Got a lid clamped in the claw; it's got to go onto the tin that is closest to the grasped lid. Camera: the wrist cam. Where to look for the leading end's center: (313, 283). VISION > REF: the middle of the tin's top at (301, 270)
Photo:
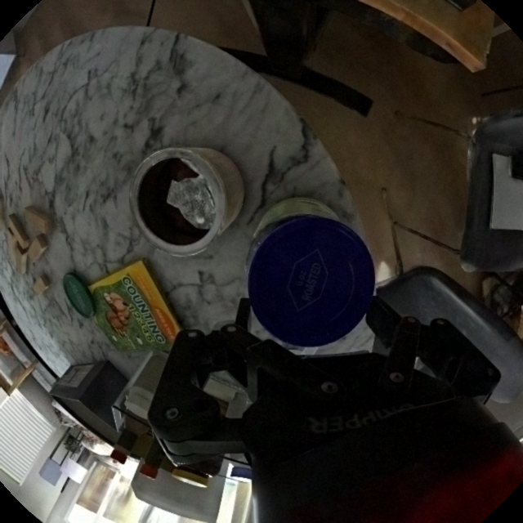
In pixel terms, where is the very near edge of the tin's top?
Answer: (296, 213)
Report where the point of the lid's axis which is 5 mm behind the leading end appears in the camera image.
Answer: (315, 284)
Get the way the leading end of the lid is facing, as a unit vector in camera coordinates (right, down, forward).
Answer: [-0.04, -0.07, 1.00]
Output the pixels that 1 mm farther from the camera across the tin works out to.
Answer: 1.2
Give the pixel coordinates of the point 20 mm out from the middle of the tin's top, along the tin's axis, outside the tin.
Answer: (301, 284)
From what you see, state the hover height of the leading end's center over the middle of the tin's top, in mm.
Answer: 18.0 mm
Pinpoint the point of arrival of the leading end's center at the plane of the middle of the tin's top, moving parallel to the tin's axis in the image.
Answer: (312, 270)
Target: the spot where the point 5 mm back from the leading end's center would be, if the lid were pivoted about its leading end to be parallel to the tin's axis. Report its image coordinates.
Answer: (314, 287)
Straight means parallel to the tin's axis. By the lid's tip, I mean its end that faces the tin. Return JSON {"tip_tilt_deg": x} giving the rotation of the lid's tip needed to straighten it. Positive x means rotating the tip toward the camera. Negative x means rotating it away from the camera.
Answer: {"tip_tilt_deg": 20}
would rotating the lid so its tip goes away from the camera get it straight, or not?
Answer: no
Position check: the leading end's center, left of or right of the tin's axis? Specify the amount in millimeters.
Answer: right, 8.2 mm
